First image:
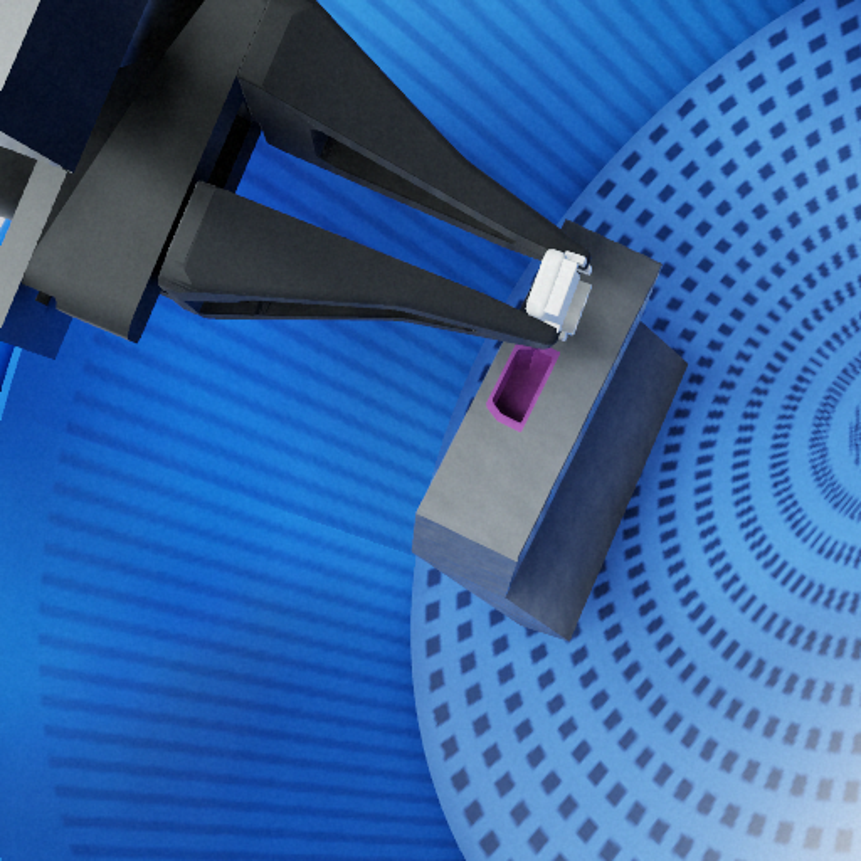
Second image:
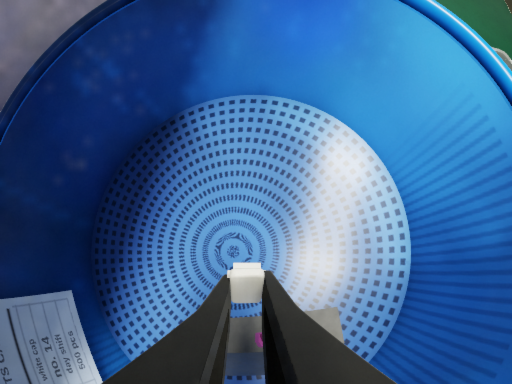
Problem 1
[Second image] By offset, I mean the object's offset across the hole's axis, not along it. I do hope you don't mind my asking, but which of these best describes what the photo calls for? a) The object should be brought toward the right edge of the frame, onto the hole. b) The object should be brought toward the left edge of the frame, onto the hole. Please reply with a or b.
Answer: a
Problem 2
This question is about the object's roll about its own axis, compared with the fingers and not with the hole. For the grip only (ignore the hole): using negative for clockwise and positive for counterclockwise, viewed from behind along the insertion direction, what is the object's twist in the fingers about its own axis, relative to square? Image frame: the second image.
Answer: 2°
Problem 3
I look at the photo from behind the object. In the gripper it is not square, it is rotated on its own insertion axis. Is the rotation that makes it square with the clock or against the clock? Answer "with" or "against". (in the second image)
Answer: with
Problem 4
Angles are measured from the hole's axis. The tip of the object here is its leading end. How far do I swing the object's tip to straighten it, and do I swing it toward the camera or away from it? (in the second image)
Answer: 13°, toward the camera
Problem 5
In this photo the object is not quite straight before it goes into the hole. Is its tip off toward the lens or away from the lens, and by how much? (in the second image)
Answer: Away from the lens, 13°
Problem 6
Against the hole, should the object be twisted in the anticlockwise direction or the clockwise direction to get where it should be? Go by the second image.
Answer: clockwise
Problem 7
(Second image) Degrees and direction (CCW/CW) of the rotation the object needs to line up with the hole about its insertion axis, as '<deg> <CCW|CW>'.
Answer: 4 CW
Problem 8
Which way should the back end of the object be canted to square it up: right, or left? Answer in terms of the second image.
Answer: It should be canted left.
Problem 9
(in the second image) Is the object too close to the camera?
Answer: No.
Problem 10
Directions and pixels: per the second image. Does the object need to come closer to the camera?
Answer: Yes.
